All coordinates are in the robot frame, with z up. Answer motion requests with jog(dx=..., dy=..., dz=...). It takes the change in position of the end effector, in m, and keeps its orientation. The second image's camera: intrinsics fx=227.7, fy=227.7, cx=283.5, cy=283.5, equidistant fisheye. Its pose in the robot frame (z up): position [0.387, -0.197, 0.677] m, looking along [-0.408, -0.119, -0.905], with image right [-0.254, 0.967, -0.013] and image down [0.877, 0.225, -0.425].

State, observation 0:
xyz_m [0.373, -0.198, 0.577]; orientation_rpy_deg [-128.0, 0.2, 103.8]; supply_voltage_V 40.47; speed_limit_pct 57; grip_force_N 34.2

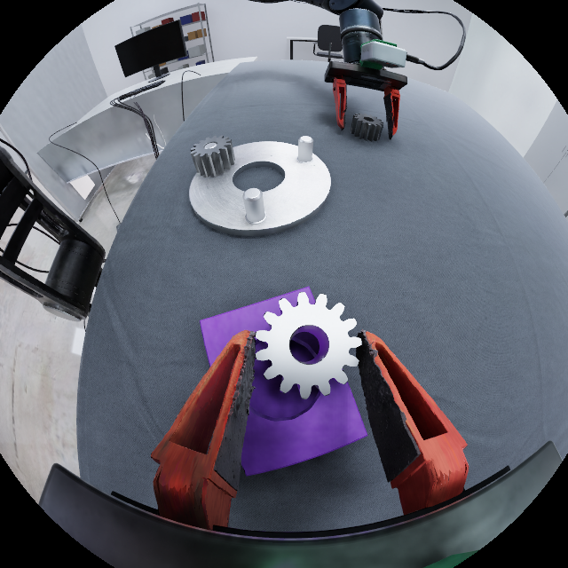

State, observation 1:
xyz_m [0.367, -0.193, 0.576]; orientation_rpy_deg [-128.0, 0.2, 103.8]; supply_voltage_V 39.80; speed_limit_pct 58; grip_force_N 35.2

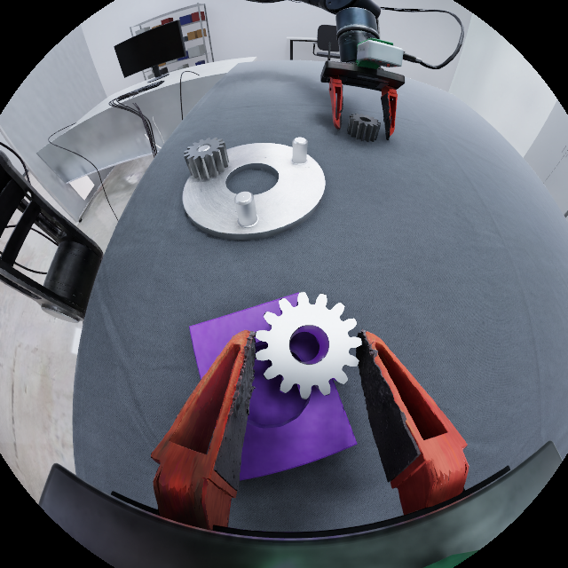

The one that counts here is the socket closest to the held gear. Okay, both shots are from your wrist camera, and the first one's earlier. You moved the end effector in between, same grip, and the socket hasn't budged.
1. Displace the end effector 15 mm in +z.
jog(dx=0.000, dy=0.000, dz=0.015)
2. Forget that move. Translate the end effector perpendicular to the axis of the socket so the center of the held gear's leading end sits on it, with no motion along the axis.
jog(dx=0.023, dy=-0.013, dz=0.000)
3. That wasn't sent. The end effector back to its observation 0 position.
jog(dx=0.006, dy=-0.005, dz=0.001)
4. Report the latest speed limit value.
58%
